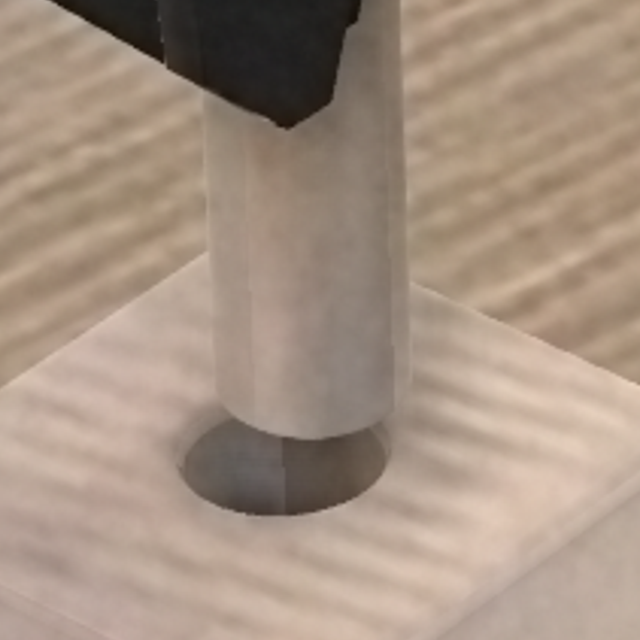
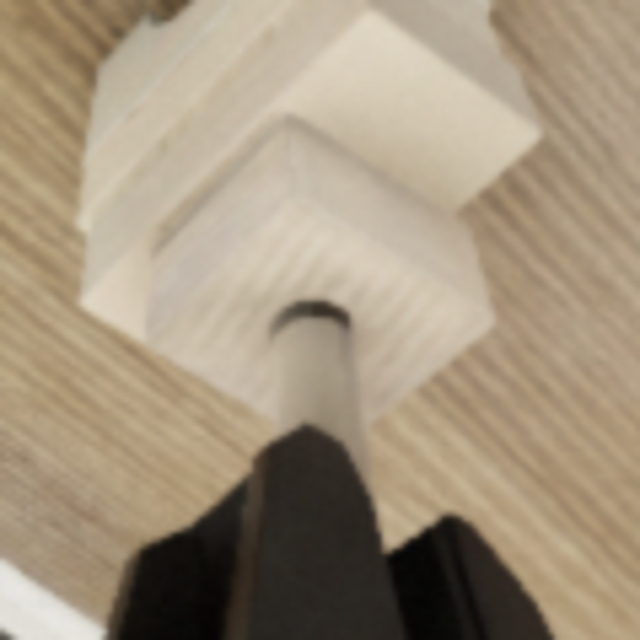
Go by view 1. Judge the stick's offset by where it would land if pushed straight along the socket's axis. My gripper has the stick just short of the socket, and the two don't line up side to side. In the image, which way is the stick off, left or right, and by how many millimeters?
Right, 1.6 mm
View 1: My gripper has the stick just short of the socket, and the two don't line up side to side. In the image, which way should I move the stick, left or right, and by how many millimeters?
Left, 1.6 mm
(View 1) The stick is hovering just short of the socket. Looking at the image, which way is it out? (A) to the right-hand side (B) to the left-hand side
A
